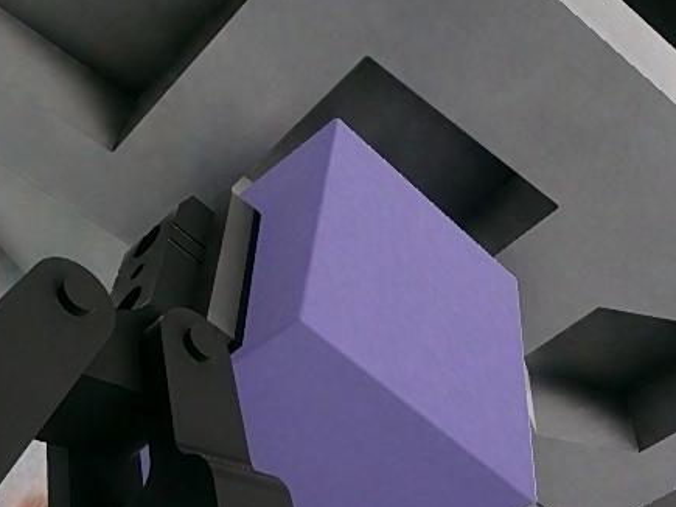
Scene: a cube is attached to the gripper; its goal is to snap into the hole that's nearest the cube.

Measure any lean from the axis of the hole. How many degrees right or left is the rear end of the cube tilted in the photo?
2.0° left.
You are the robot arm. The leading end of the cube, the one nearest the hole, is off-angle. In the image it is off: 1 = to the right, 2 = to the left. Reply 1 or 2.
1
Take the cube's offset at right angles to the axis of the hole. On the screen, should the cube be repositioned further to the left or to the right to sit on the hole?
It should be repositioned further to the right.
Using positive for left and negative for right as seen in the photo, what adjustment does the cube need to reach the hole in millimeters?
-7.5 mm
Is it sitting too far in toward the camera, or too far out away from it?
Too far out away from it
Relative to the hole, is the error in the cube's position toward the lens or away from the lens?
Away from the lens
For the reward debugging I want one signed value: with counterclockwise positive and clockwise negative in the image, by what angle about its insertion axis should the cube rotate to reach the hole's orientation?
4.7°
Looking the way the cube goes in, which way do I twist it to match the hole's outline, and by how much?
Counterclockwise, 4.7°
